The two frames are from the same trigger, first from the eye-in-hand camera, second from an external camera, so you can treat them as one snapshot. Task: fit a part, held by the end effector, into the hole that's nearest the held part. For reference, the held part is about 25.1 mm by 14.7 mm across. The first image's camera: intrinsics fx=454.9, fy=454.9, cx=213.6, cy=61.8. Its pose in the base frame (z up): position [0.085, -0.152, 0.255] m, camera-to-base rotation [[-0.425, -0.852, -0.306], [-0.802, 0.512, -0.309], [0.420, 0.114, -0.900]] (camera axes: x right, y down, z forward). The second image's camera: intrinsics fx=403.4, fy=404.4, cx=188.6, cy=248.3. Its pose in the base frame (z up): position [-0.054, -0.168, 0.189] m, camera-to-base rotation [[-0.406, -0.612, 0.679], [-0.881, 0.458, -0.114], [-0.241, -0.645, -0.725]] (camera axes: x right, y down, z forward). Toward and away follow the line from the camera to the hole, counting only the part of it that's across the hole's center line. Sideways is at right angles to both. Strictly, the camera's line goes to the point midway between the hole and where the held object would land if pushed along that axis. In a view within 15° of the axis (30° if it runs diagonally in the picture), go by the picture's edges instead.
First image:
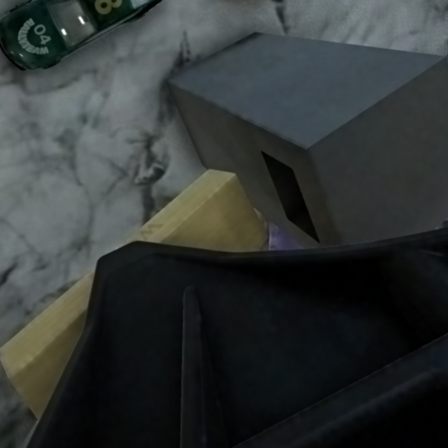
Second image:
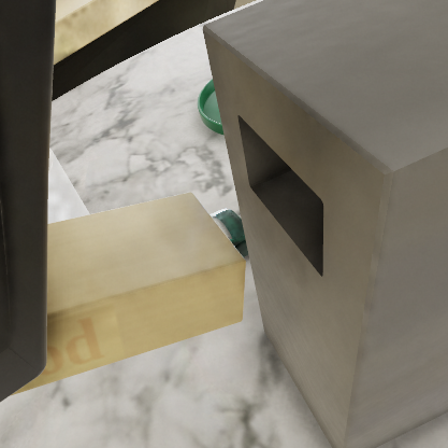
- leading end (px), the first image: [238, 202]
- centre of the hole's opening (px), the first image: [289, 195]
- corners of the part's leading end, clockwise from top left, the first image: [209, 168], [236, 172], [269, 237], [241, 228]
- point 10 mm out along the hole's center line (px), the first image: [264, 213]
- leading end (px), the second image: [216, 252]
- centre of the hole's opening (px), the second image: [278, 192]
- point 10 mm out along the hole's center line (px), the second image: [227, 215]
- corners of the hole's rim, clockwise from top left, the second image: [237, 113], [323, 201], [322, 278], [249, 186]
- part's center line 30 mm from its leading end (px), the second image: [60, 294]
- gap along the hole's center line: 13.3 mm
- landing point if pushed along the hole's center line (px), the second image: [277, 224]
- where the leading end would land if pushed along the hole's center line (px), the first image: [271, 180]
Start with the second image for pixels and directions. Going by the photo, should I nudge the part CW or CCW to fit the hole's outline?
Nudge it 7° CW.
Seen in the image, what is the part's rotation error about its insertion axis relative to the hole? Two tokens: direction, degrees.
anticlockwise 7
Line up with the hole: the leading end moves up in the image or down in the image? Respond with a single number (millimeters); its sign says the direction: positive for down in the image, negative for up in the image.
-5.4
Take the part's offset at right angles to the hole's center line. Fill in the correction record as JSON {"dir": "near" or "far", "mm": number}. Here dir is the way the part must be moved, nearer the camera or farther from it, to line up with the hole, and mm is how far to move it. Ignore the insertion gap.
{"dir": "near", "mm": 8.4}
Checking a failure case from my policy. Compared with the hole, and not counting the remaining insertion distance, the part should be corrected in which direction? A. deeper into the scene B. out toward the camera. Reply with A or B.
B
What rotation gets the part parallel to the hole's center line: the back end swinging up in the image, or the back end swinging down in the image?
down
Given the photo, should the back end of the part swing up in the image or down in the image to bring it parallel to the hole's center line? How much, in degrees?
down, 9°
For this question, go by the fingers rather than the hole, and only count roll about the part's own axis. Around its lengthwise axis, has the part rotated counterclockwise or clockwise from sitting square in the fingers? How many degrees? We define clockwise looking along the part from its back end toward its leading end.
counterclockwise, 8°
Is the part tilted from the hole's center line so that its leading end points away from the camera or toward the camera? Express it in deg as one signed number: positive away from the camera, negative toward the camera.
11
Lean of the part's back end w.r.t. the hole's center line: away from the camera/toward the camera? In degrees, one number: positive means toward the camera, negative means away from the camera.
11
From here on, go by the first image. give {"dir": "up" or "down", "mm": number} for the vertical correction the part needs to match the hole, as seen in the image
{"dir": "down", "mm": 7.2}
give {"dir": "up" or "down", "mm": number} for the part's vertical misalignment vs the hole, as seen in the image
{"dir": "up", "mm": 7.2}
